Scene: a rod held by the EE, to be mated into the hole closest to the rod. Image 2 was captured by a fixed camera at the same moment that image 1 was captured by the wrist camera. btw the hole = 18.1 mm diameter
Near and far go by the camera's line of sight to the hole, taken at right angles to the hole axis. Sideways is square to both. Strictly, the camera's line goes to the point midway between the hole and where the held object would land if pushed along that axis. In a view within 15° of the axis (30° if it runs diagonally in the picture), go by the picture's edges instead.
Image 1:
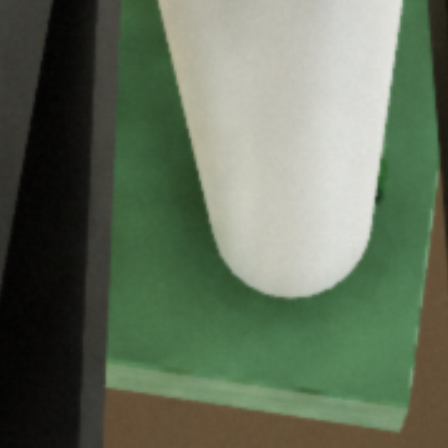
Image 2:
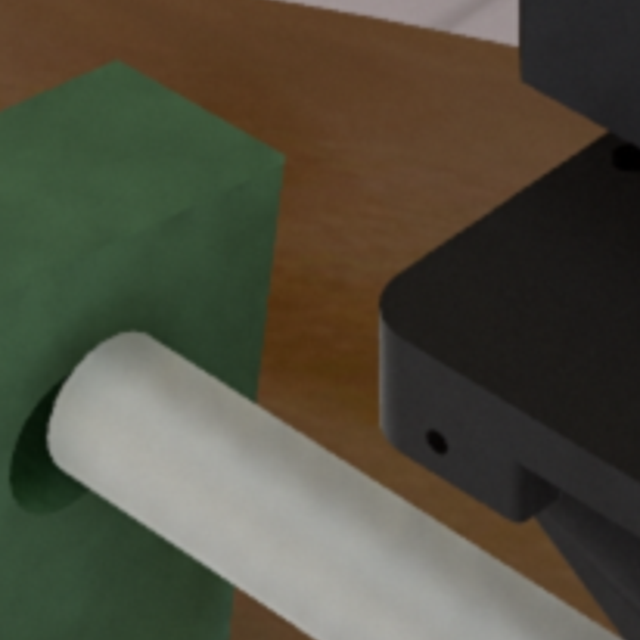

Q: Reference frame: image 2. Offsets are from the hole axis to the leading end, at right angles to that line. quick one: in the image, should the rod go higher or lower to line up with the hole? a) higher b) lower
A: b

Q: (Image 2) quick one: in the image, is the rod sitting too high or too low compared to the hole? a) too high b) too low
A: a

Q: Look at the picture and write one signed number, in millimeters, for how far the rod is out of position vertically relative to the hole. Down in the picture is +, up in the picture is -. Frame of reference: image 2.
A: -5.5 mm

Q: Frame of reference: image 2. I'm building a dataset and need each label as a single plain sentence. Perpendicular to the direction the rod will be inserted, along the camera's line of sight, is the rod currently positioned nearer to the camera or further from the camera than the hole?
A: It is positioned nearer to the camera.

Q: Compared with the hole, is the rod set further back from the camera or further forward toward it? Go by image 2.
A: Further forward

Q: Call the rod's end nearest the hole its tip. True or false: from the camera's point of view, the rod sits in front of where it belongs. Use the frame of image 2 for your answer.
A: True
